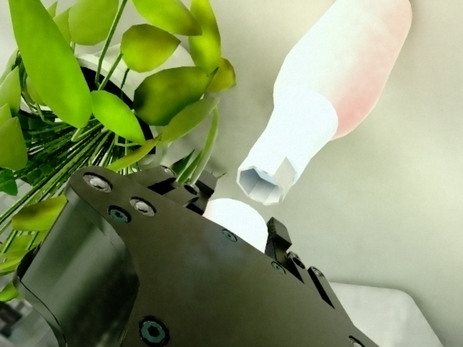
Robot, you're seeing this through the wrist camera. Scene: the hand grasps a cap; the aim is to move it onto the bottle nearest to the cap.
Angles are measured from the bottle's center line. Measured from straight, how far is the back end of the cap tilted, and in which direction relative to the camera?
21°, toward the camera
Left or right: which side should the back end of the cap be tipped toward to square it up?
Left
